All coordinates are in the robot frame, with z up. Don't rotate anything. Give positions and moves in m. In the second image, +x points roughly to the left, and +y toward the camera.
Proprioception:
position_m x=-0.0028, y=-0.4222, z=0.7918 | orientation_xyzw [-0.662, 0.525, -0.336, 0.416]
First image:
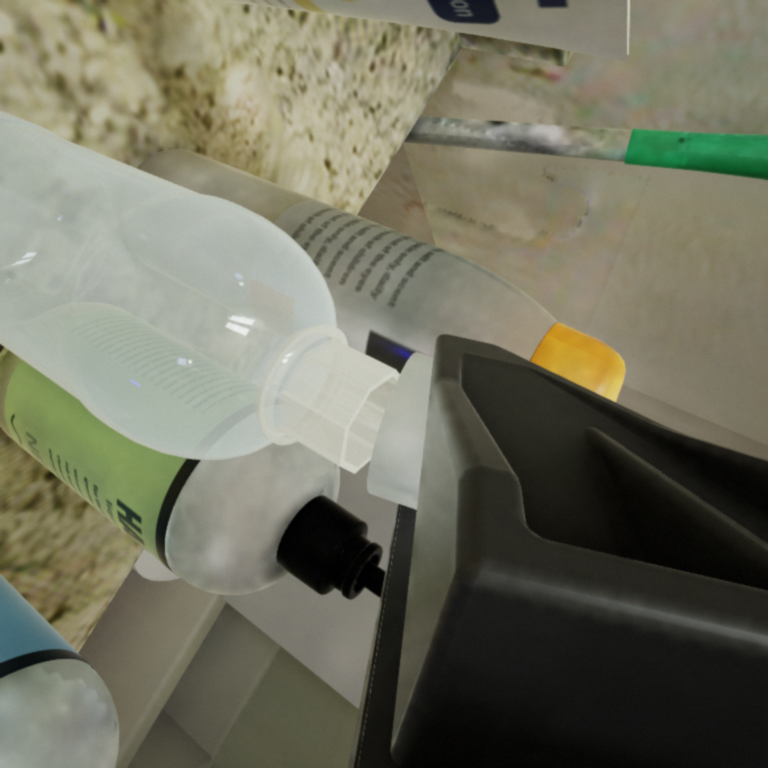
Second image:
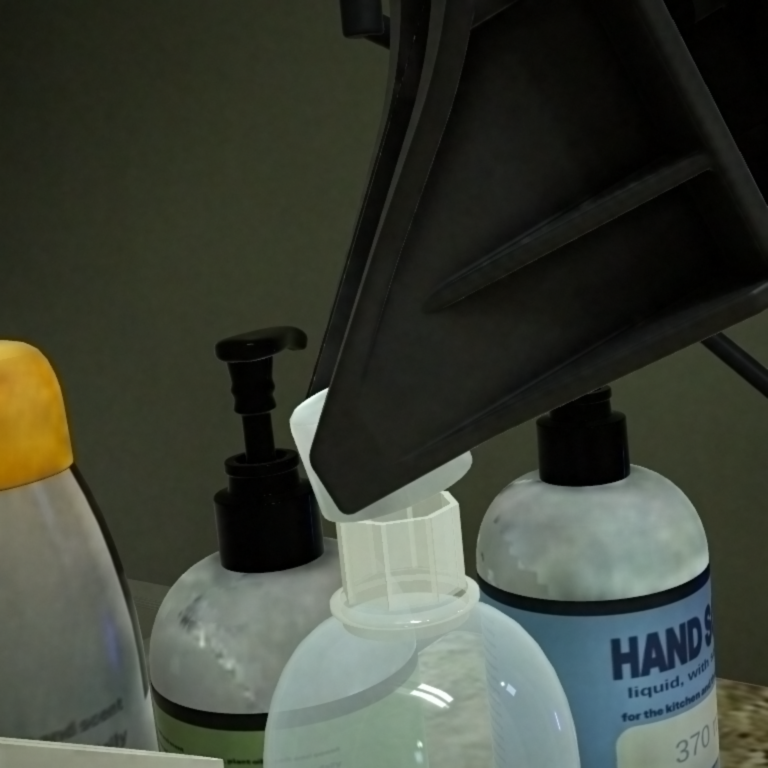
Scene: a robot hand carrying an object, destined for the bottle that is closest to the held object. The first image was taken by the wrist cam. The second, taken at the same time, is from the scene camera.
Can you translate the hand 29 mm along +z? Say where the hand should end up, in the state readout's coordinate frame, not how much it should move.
x=-0.0028, y=-0.4222, z=0.8208
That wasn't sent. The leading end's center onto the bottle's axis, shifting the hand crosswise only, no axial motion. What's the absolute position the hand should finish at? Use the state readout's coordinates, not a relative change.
x=-0.0018, y=-0.4247, z=0.7918
